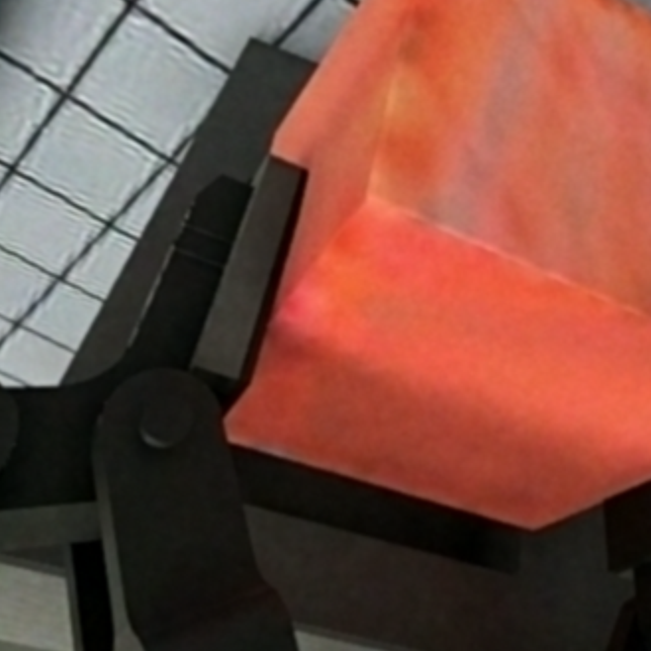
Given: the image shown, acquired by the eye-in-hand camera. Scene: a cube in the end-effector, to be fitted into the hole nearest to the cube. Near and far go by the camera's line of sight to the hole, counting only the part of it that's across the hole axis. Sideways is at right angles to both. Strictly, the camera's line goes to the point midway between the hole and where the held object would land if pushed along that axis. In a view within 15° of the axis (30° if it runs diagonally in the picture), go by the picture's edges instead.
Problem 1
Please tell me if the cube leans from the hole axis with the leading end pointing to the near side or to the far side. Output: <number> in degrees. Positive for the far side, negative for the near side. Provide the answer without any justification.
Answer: 1
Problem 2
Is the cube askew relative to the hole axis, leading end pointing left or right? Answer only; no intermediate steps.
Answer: left
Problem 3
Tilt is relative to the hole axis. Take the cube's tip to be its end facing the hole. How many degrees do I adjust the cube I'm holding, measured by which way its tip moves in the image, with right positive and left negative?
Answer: 8°
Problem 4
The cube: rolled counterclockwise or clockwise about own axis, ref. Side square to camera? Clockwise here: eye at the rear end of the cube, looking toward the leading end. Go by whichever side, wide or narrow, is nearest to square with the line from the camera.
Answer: counterclockwise
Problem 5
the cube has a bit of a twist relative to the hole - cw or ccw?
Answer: ccw
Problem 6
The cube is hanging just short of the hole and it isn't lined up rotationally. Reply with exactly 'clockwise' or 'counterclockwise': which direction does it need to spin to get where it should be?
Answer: clockwise
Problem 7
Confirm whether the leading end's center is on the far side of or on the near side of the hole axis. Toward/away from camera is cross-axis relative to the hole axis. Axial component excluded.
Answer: far side
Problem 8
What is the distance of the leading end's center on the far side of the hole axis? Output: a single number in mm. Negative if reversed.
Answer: 3
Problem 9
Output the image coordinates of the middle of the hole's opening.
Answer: (371, 353)
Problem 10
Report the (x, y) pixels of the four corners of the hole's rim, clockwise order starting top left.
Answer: (250, 177), (529, 277), (526, 578), (122, 472)
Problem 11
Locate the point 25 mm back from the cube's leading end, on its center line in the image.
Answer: (455, 258)
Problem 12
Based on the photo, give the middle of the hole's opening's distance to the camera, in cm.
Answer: 16.5 cm
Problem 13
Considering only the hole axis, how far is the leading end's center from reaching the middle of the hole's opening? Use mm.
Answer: 11 mm
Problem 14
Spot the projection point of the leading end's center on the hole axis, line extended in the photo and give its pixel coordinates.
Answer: (388, 327)
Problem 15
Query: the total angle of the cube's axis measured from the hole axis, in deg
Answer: 8
